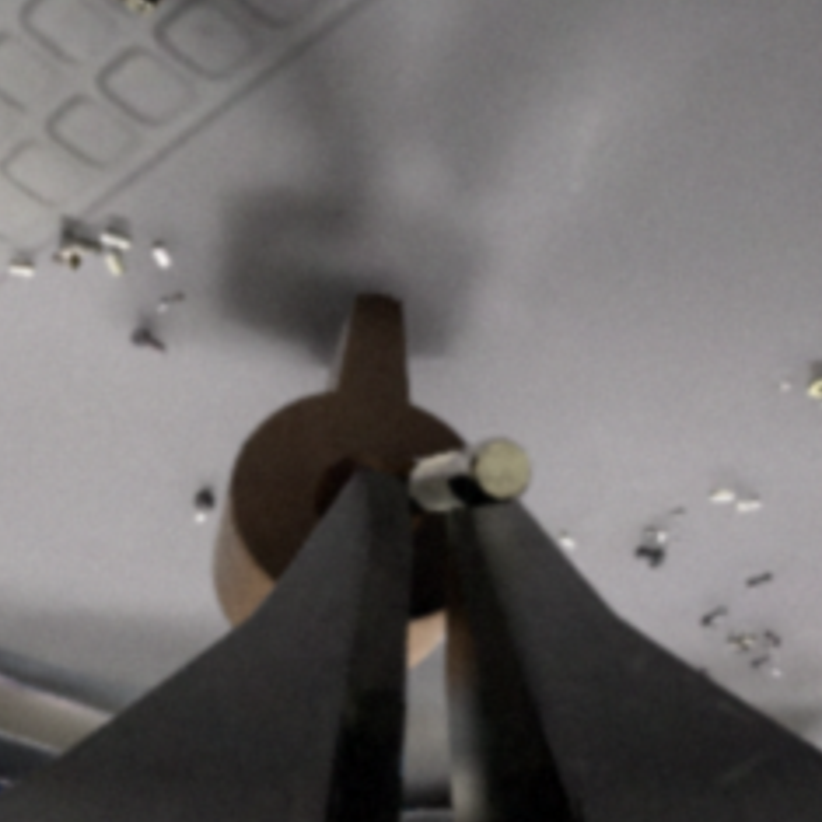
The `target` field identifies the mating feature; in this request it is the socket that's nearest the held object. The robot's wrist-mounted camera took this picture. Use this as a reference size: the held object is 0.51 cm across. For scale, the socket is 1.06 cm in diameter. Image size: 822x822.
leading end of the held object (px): (415, 488)
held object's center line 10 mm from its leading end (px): (456, 479)
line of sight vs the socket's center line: 30°
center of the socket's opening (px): (367, 502)
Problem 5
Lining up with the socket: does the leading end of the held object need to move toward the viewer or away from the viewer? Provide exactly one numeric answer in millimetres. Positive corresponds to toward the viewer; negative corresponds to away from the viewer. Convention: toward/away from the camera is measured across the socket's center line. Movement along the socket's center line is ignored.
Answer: -3.0
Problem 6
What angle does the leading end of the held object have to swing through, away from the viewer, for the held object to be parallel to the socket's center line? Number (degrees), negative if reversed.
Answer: -19
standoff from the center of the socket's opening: 11.1 mm
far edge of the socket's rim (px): (387, 462)
